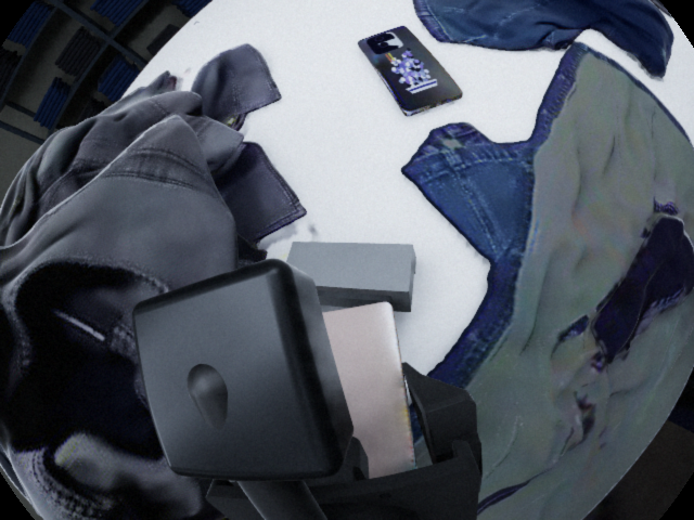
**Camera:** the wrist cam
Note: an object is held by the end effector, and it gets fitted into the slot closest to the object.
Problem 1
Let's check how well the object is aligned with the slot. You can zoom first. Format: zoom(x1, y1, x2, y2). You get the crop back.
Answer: zoom(250, 230, 490, 470)
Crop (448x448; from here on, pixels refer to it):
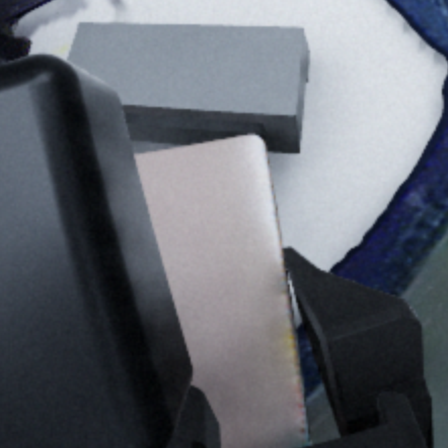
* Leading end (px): [177, 150]
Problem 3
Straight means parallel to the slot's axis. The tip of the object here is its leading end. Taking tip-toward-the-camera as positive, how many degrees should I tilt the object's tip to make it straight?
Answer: 6 degrees
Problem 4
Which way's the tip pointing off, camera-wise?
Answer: Away from the camera.
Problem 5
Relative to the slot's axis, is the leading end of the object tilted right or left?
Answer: Left
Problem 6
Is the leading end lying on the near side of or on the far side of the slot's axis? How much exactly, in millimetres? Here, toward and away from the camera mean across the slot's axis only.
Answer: Unclear from this view: probably between 5.0 mm to the near side and 5.0 mm to the far side. I'd look again from closer, or from another side.
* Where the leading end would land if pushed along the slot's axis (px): [182, 121]
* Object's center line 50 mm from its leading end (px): [189, 275]
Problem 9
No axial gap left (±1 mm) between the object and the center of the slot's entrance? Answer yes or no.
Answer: No
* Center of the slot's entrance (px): [177, 122]
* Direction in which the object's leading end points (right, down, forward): [-0.09, -0.83, 0.55]
